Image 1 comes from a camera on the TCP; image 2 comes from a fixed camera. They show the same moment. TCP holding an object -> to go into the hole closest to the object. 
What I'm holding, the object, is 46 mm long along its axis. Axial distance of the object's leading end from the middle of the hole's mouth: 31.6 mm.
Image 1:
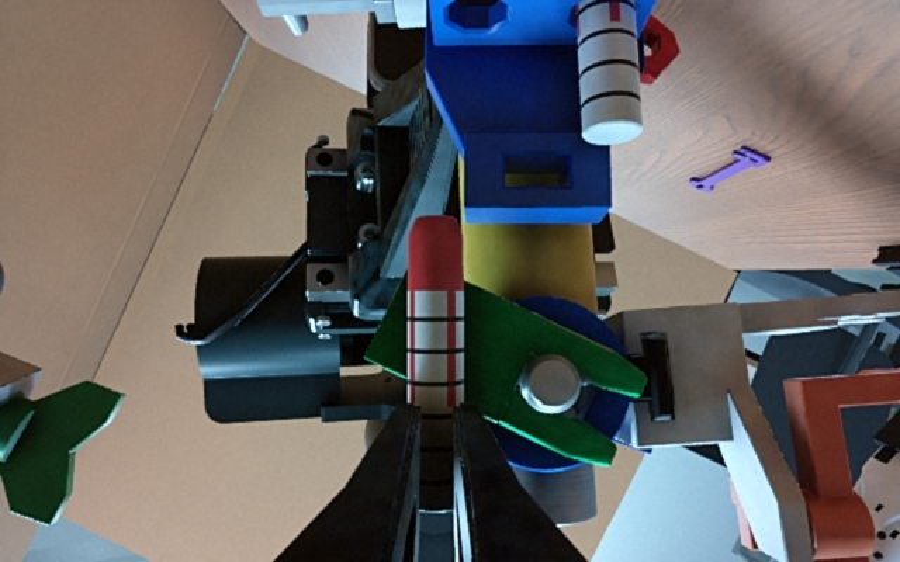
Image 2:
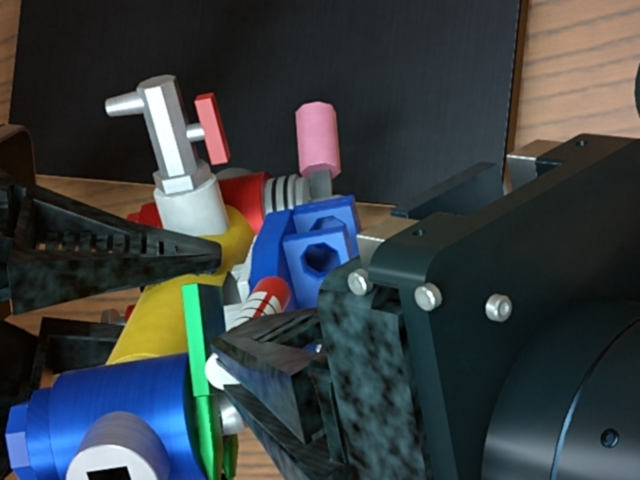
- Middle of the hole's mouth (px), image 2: (320, 261)
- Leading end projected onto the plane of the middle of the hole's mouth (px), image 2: (292, 241)
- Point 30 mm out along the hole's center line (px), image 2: (306, 306)
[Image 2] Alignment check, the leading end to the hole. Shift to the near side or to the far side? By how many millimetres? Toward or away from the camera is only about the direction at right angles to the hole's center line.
Far side, 2.9 mm
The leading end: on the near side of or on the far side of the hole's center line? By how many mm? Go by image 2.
Near side, 2.9 mm
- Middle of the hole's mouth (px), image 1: (477, 15)
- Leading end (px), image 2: (275, 288)
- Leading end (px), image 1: (435, 217)
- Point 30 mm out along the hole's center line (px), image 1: (479, 196)
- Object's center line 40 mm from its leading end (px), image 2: (231, 360)
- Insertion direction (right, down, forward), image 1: [0.00, -0.99, 0.15]
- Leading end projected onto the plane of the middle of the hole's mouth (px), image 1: (435, 36)
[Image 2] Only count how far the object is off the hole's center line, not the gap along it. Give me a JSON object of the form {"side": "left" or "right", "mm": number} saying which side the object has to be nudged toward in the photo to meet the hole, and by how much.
{"side": "right", "mm": 8.9}
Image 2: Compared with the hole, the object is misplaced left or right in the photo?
Left
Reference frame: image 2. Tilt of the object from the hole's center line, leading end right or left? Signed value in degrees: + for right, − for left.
6
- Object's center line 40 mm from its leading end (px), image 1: (436, 466)
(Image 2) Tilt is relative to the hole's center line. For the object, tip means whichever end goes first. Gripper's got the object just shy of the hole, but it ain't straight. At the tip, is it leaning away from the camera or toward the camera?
Toward
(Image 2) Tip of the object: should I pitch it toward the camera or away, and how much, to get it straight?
Away, 3°
